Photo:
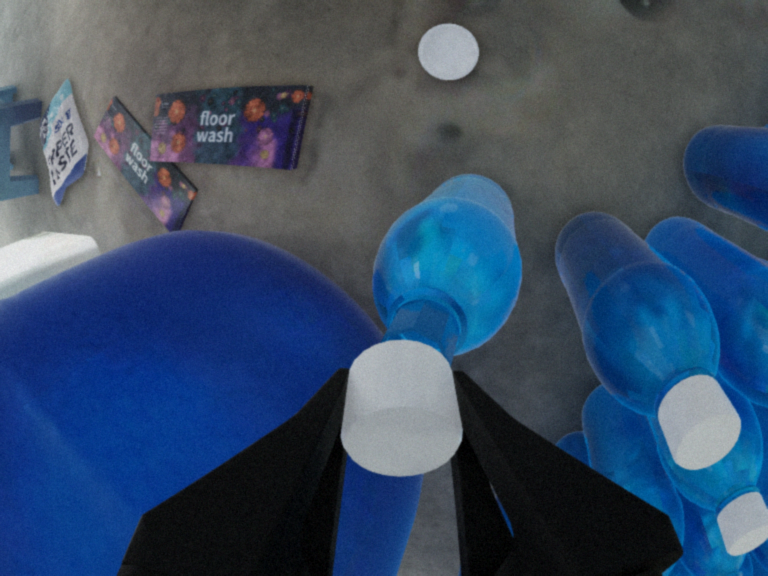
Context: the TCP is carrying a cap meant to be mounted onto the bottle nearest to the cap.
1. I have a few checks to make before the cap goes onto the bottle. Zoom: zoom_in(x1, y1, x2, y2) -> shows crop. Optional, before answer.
zoom_in(290, 250, 490, 450)
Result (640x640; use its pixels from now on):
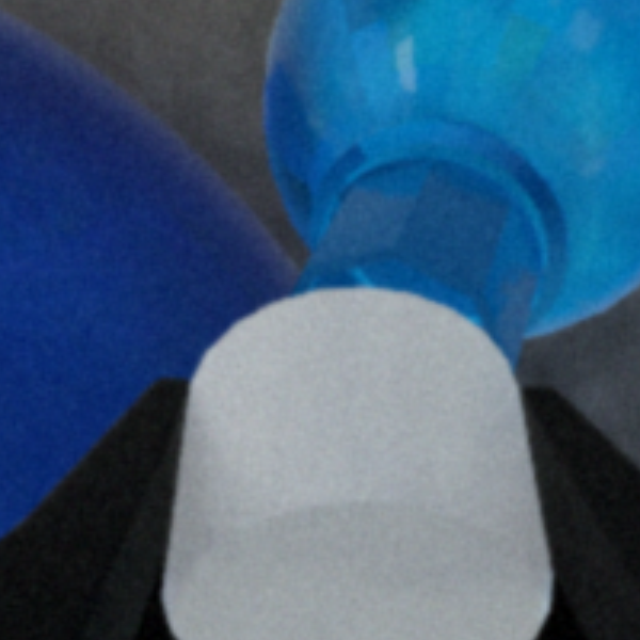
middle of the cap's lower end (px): x=353, y=421
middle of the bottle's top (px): x=390, y=355
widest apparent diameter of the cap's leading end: 334 px
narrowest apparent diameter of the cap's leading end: 245 px
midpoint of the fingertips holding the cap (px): x=353, y=434
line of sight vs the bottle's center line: 35.1 deg
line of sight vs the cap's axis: 42.4 deg
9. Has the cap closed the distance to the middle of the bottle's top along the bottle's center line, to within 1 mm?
no
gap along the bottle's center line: 14 mm
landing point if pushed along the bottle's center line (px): x=388, y=340
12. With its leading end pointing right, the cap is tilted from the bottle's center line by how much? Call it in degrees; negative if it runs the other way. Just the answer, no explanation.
-16.7
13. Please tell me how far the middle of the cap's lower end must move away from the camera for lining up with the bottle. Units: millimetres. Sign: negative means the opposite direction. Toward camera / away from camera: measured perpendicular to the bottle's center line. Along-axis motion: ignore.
2
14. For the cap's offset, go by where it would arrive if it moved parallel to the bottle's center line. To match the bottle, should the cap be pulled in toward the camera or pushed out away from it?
Pushed out
